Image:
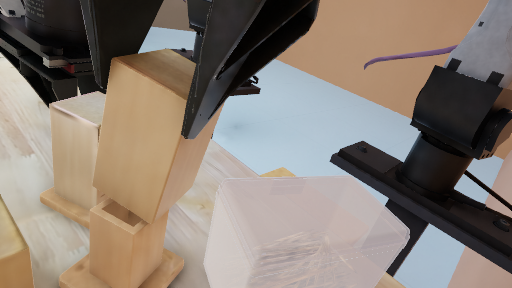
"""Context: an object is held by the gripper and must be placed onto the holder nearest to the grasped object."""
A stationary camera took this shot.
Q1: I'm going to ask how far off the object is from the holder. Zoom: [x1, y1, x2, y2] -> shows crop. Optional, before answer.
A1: [0, 10, 260, 270]
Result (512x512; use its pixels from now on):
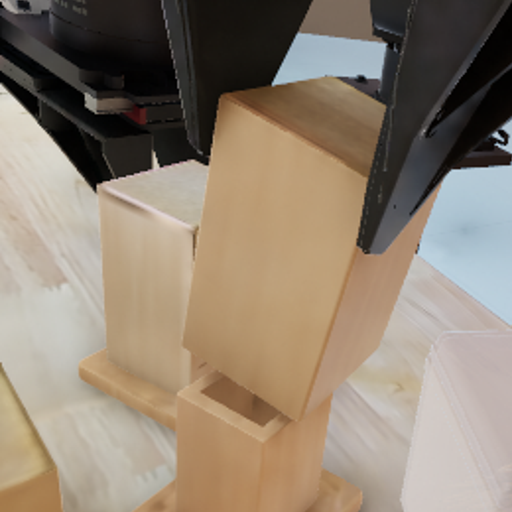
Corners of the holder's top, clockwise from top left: [173, 392], [255, 342], [336, 384], [264, 444]
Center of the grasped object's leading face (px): [287, 346]
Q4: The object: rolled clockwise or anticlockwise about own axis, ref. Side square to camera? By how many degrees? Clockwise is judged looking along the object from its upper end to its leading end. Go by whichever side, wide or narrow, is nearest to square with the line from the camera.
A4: 28° clockwise
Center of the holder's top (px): [259, 388]
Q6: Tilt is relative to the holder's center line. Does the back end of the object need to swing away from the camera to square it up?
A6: Yes
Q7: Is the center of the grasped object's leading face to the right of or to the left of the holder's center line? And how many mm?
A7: 6.8 mm right
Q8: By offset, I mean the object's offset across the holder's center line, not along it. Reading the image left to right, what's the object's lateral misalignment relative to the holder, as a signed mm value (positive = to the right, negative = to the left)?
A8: +6.8 mm
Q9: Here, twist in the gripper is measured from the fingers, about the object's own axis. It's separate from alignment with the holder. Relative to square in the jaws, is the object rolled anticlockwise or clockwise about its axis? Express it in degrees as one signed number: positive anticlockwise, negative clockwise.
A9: 0
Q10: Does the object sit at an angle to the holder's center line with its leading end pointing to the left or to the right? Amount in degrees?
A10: 6° left
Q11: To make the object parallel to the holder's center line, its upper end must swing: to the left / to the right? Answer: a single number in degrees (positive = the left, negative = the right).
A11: 6
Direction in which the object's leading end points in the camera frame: [-0.38, 0.78, 0.49]
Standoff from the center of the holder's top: 7.0 mm
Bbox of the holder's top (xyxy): [173, 342, 336, 444]
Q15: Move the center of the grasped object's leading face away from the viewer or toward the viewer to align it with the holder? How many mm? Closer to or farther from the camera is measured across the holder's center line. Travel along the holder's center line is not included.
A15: 11.7 mm toward
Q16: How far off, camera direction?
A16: 11.7 mm too far from the camera.
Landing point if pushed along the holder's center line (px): [285, 364]
